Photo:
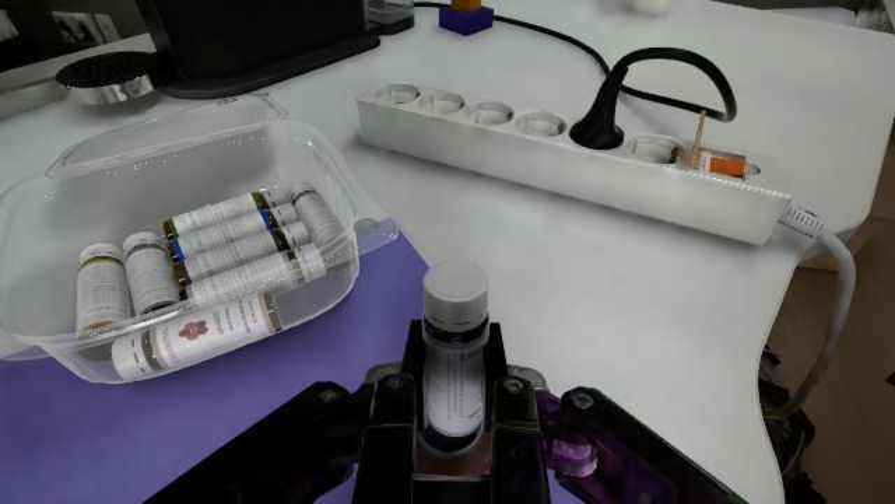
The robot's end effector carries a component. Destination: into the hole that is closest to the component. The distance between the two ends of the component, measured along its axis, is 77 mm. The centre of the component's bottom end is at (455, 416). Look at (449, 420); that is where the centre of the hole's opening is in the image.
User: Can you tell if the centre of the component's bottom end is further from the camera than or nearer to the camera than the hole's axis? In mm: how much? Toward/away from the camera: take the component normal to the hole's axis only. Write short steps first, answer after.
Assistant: Bottom at (455, 416), hole at (449, 420)
Gap along the axis ≈ 2.2 mm
Pushed straight in, it lands at (455, 418)
Its miss has a component of 1.5 px further from the camera
Scale that way ≈ 2.25 px/mm
Offset = 1.5 / 2.25 = 0.7 mm
=> further, 0.7 mm
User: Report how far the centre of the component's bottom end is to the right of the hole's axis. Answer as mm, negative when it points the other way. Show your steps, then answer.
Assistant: Bottom at (455, 416), hole at (449, 420)
Gap along the axis ≈ 2.2 mm
Pushed straight in, it lands at (455, 418)
Its miss has a component of 5.5 px to the right
Scale that way ≈ 2.34 px/mm
Offset = 5.5 / 2.34 = 2.4 mm
=> 2.4
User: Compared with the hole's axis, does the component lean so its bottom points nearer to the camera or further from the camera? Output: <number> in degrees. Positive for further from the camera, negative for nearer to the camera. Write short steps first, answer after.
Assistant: If it were straight, the component would be seen about 26° from end-on
It's seen about 33° from end-on
Its tail end leans 33 - 26 = 7° further from the camera, so its bottom points nearer to the camera
=> -7
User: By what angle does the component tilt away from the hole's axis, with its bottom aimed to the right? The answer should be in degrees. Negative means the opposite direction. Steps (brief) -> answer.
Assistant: Bottom at (455, 416)
50 mm back along its center line: (455, 335)
If it were straight, that would be at (456, 349)
The difference has a component of 1.4 px to the left
At about 2.83 px/mm, that's 1.4 / 2.83 = 0.5 mm
Its tail end leans asin(0.5 / 50) = 1° that way, so its bottom points to the right
=> 1
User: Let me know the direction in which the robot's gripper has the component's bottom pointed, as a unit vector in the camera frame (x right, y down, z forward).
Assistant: [0.01, 0.80, 0.61]
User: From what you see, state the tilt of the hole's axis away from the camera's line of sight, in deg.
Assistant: 26°
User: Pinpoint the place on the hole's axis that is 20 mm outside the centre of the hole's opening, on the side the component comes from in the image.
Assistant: (450, 396)
